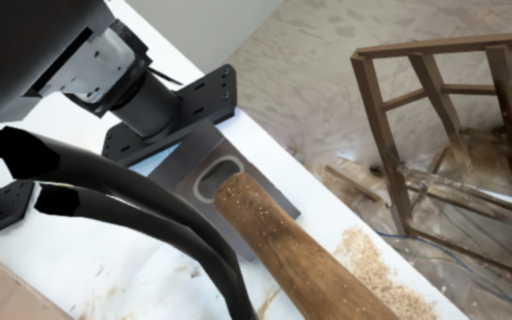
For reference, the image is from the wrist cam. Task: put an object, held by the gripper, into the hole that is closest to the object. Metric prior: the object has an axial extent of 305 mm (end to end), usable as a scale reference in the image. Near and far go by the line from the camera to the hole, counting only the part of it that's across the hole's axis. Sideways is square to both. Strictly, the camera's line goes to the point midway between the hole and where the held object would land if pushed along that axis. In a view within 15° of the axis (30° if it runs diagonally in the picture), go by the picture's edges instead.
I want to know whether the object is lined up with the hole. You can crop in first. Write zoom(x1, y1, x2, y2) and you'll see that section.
zoom(180, 100, 390, 310)
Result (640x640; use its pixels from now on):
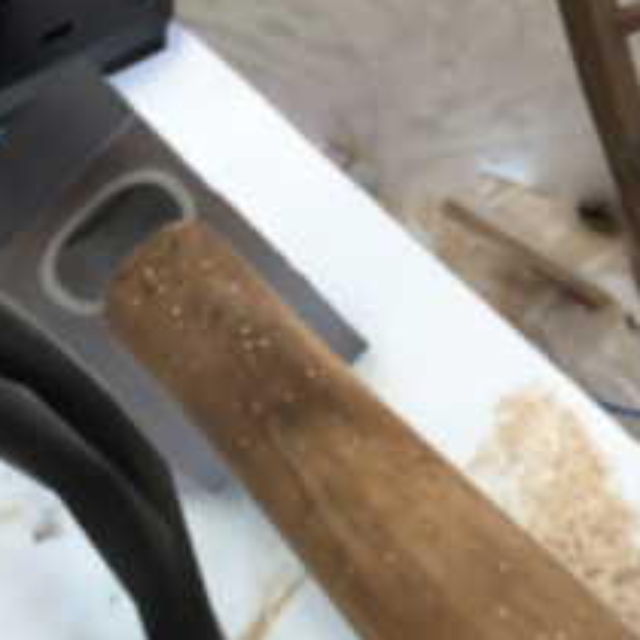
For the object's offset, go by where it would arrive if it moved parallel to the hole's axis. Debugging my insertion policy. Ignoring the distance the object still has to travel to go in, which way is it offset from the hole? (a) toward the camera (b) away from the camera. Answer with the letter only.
a
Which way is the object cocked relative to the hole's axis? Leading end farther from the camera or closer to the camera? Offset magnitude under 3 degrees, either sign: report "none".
farther
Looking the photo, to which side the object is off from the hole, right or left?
Right
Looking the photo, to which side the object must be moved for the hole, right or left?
Left
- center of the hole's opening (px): [119, 243]
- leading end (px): [155, 276]
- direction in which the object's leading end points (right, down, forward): [-0.45, -0.38, 0.81]
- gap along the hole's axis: 17.2 mm
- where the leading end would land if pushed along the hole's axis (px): [121, 233]
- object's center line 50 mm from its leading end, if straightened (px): [274, 425]
